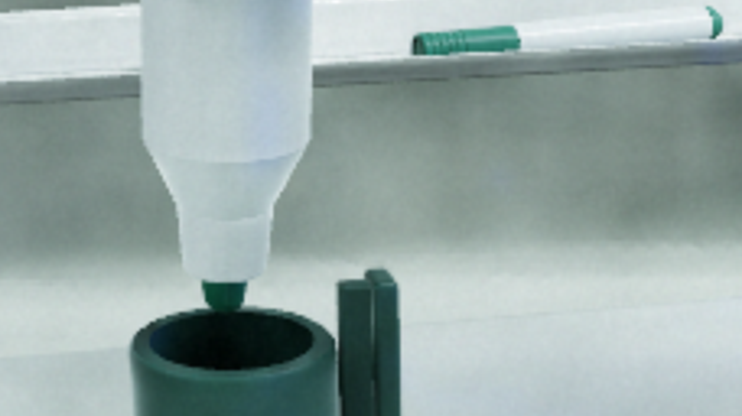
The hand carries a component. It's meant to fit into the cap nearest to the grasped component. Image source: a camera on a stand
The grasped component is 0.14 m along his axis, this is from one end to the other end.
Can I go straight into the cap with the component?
Not yet. Swing the component's rear end 5 deg away from the viewer, pivoting on its leading end. Then guide it straight in.
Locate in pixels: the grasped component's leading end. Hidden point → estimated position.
[224, 310]
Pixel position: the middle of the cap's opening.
[230, 340]
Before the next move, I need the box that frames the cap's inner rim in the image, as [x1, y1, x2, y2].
[149, 312, 314, 371]
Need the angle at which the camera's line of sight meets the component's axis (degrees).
65 deg
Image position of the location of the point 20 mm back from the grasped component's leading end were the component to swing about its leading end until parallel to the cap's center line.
[217, 83]
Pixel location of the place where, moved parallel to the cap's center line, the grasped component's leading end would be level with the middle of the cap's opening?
[225, 332]
